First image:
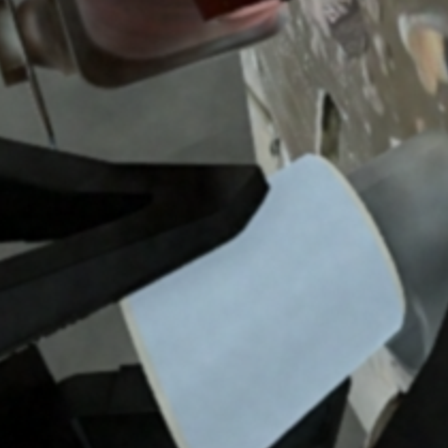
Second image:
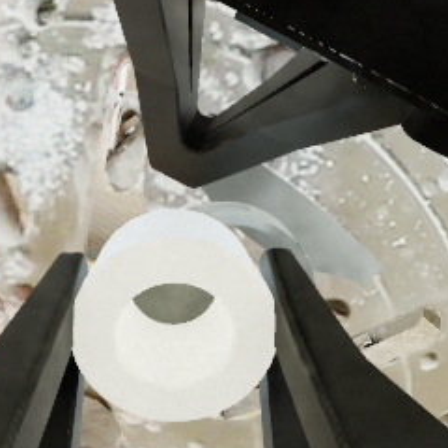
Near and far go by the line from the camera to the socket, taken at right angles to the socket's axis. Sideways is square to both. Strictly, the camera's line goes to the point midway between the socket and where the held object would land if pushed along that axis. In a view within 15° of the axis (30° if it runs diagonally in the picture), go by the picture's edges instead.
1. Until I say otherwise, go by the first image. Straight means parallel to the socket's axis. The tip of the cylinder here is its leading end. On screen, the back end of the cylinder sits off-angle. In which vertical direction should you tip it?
Up
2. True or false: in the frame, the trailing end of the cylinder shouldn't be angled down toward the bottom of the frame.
True
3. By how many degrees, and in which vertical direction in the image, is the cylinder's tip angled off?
3° up
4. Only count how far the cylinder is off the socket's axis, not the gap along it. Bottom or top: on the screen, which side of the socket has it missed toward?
top
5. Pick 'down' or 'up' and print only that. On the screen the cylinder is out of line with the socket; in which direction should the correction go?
down
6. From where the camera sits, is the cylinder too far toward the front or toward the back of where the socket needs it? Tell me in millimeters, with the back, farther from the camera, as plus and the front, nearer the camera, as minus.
-10 mm
